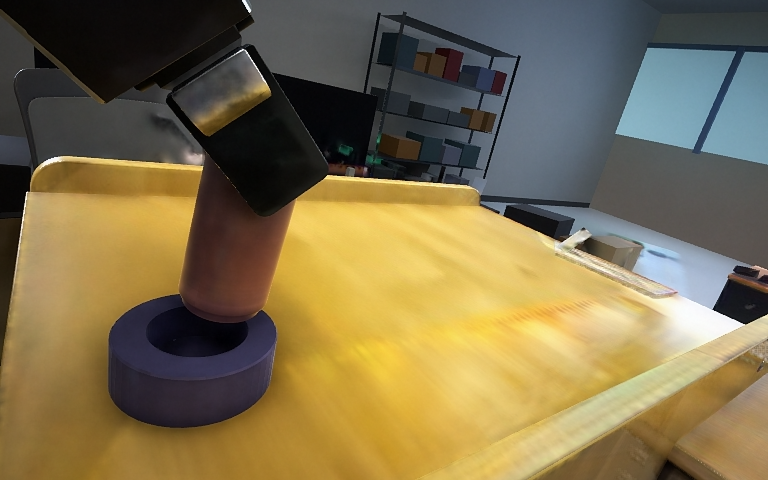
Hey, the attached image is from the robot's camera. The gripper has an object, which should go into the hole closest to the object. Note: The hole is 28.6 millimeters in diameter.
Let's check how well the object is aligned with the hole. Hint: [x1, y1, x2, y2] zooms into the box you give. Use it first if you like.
[110, 180, 340, 410]
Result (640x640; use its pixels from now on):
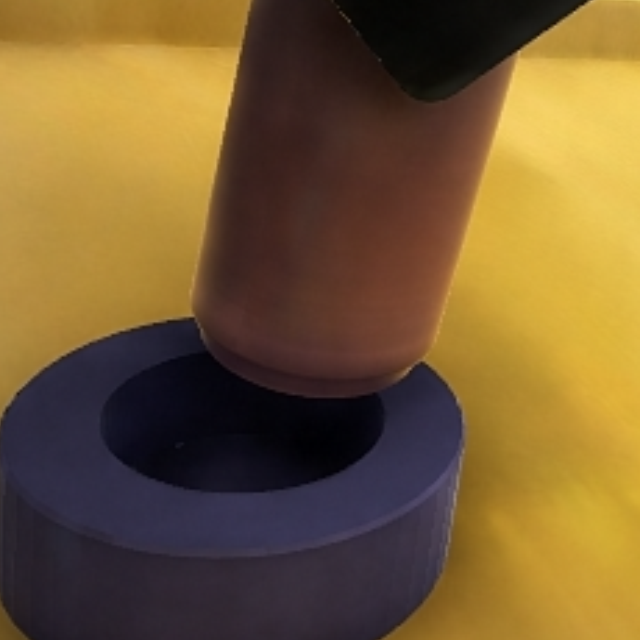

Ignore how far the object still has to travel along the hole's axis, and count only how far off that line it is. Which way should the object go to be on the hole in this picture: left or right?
left

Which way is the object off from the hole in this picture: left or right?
right

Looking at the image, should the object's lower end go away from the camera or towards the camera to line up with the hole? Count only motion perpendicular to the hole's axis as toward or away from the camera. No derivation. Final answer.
Towards

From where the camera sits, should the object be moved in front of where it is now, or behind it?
in front

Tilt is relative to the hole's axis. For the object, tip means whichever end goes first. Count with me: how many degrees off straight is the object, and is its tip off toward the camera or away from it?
3 degrees, away from the camera.

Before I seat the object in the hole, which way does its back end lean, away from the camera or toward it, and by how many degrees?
Toward the camera, by 3 degrees.

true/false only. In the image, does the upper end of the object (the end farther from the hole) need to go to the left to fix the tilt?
true

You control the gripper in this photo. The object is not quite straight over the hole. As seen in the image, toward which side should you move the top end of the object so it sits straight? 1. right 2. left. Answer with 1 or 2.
2
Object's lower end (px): [311, 338]
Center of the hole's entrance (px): [249, 413]
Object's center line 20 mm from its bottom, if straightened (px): [328, 181]
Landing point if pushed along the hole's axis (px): [308, 369]
